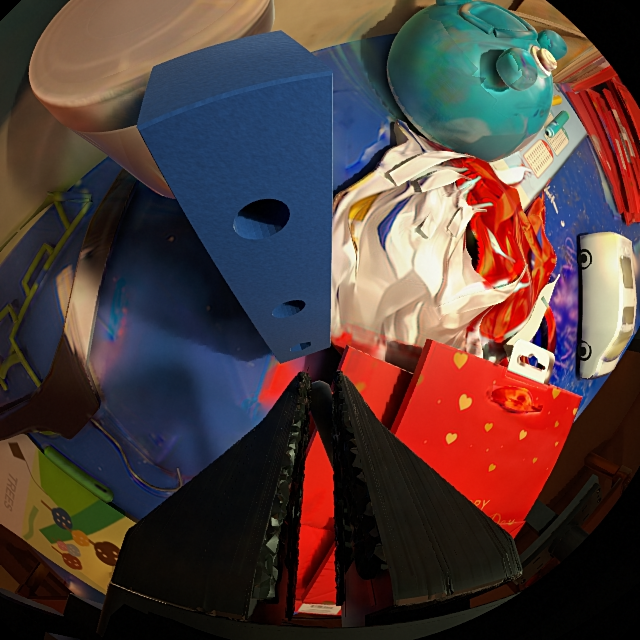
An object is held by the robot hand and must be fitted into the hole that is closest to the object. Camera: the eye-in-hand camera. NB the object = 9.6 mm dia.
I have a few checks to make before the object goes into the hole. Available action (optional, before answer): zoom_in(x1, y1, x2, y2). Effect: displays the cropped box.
zoom_in(200, 230, 420, 450)
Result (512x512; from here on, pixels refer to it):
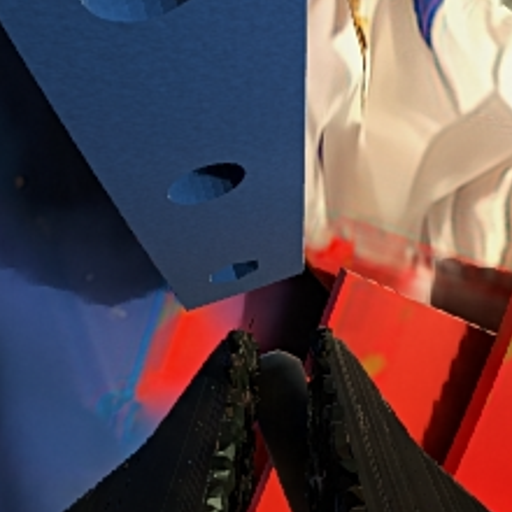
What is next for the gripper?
Swing the object's tail end 15° towards the camera, pivoting on its leading end. Shift the object 4.3 mm towards the camera. Then slide it straight in.
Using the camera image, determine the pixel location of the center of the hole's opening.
[206, 184]
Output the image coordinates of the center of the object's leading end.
[265, 355]
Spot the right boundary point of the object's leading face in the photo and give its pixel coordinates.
[289, 346]
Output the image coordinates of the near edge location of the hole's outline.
[201, 167]
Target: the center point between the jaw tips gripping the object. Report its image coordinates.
[282, 364]
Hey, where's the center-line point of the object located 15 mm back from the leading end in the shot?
[298, 444]
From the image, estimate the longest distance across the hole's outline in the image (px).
82 px
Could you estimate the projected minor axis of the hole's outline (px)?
34 px
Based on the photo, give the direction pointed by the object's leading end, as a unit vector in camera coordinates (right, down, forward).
[-0.34, -0.94, 0.09]
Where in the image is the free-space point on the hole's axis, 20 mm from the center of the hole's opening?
[246, 299]
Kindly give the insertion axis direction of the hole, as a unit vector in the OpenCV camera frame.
[-0.33, -0.88, 0.35]
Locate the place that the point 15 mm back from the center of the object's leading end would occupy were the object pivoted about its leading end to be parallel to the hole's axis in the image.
[298, 447]
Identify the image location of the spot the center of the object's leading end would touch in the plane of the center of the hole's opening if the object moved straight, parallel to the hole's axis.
[209, 194]
